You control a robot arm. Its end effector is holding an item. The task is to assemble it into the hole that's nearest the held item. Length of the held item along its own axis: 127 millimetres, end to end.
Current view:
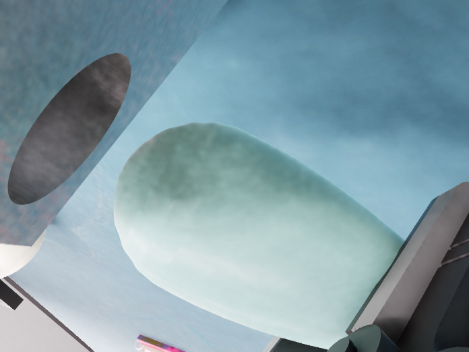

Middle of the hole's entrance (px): [76, 130]
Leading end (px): [123, 166]
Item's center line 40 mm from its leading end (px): [319, 267]
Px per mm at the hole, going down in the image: 5.4
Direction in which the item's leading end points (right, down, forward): [-0.87, -0.47, -0.13]
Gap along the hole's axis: 12.3 mm
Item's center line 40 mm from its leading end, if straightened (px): [312, 292]
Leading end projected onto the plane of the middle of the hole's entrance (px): [64, 127]
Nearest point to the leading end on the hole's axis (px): [131, 167]

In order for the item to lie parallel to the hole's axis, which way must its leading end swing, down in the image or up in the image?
Up

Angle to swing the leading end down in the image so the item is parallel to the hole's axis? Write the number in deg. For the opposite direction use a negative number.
-6

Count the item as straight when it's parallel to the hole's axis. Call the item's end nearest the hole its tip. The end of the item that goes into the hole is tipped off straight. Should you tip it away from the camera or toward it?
away

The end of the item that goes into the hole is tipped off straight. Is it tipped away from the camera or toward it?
toward

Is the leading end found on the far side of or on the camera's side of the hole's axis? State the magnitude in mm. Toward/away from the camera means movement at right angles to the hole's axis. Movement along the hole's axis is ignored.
Camera's side, 6.1 mm

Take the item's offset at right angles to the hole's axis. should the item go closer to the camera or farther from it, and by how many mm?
farther from the camera, 6.1 mm
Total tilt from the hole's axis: 7°
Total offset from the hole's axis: 6.2 mm
